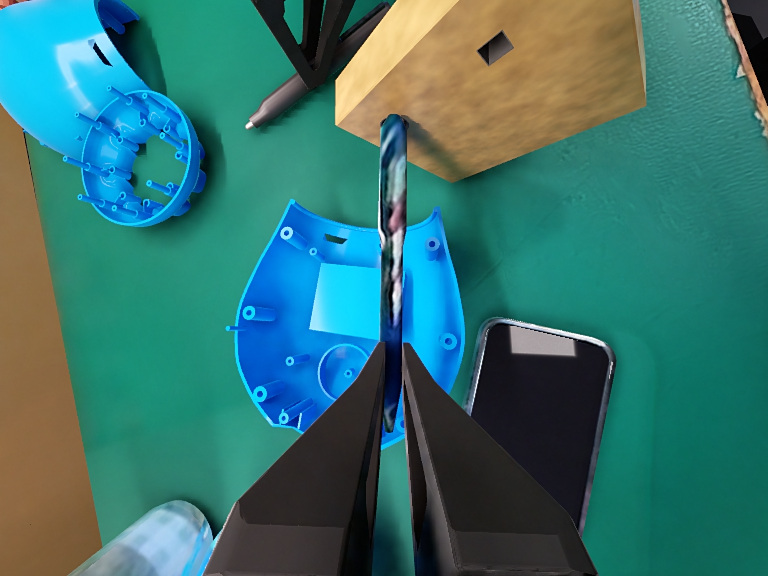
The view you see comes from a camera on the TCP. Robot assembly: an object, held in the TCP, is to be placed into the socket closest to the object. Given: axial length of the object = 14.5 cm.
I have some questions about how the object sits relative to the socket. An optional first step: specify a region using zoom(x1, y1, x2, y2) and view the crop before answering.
zoom(300, 30, 460, 190)
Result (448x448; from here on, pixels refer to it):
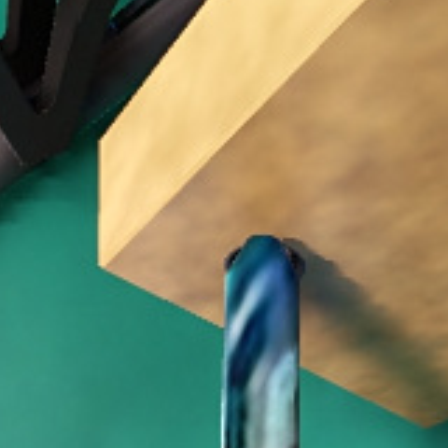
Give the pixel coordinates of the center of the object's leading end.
(263, 243)
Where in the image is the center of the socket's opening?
(265, 267)
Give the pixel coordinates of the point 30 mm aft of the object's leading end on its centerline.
(260, 433)
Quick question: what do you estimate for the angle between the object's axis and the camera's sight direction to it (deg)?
57°
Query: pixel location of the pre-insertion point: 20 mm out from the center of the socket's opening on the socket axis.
(265, 381)
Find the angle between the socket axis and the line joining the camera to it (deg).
55°
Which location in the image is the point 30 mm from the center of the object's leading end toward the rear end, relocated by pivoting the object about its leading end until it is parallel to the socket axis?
(264, 428)
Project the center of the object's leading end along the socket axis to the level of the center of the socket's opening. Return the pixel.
(263, 231)
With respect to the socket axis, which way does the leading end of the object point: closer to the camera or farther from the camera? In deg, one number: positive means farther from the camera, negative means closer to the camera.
-3
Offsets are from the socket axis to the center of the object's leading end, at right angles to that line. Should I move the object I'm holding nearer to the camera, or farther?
I should move it farther.
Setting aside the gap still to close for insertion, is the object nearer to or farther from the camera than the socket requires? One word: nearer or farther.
nearer
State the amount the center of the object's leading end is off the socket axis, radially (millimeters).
8.4 mm
